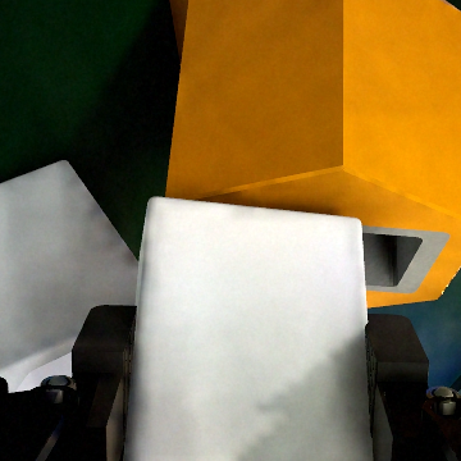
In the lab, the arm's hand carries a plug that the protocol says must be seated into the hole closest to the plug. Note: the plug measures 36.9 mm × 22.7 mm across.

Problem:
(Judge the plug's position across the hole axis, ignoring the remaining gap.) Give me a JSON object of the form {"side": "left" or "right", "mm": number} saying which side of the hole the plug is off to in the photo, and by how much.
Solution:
{"side": "left", "mm": 13.1}

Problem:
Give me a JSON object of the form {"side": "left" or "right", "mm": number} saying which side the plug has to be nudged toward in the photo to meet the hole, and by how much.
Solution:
{"side": "right", "mm": 13.1}

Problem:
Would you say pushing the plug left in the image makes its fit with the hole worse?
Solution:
Yes

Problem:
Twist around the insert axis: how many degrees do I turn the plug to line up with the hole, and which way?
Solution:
7°, counterclockwise

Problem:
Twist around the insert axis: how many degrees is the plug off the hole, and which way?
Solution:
7°, clockwise

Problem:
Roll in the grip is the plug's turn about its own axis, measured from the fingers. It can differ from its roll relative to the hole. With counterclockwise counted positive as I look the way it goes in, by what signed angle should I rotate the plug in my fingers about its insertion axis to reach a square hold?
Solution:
9°

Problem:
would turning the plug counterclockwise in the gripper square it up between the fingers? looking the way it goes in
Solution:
yes

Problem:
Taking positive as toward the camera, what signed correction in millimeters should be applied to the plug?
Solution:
-16.9 mm

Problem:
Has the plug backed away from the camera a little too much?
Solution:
No

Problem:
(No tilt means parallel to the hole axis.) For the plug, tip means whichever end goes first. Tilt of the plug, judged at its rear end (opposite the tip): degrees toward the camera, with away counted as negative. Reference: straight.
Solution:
2°

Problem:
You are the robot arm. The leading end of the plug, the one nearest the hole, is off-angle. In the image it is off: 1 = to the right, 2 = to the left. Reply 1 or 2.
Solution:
2

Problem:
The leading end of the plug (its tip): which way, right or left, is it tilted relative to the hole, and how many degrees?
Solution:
Left, 2°
